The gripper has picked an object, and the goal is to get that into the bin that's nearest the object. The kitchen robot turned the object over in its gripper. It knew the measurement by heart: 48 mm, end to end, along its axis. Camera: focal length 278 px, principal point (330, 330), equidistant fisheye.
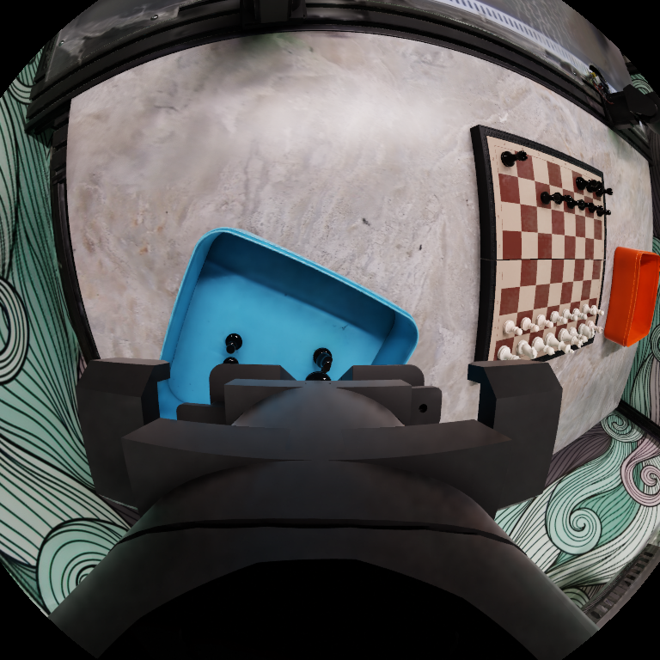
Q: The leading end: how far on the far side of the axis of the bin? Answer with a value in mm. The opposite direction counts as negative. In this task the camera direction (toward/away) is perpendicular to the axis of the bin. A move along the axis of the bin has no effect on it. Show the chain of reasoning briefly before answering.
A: Leading end at (318, 383), bin at (274, 385)
Gap along the axis ≈ 11.3 mm
Pushed straight in, it lands at (316, 376)
Its miss has a component of 4.7 px towards the camera
Scale that way ≈ 1.16 px/mm
Offset = 4.7 / 1.16 = 4.1 mm
So: -4.1

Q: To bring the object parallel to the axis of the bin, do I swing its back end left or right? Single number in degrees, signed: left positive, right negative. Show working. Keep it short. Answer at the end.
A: Leading end at (318, 383)
10 mm back along its center line: (318, 388)
If it were straight, that would be at (319, 391)
The difference has a component of 1.8 px left
At about 1.46 px/mm, that's 1.8 / 1.46 = 1.2 mm
Its back end leans asin(1.2 / 10) = 7° that way, so its leading end points right
So: -7
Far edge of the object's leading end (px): (318, 396)
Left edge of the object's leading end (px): (304, 384)
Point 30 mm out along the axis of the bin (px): (273, 407)
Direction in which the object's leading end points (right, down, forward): [-0.03, -0.16, 0.99]
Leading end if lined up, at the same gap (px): (273, 393)
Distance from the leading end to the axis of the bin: 32.5 mm
